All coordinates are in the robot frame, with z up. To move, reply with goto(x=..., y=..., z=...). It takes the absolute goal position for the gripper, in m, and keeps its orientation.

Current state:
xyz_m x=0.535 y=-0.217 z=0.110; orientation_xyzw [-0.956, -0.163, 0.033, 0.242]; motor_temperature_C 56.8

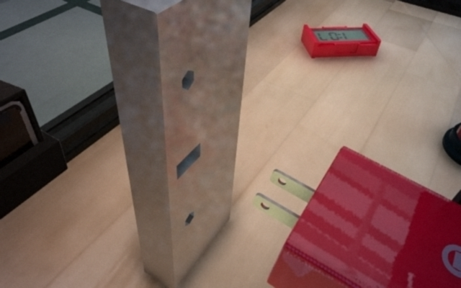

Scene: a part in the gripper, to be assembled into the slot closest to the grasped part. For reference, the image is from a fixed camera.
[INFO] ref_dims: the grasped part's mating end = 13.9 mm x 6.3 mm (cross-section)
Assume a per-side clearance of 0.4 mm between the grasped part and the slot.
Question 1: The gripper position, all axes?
x=0.535 y=-0.217 z=0.110
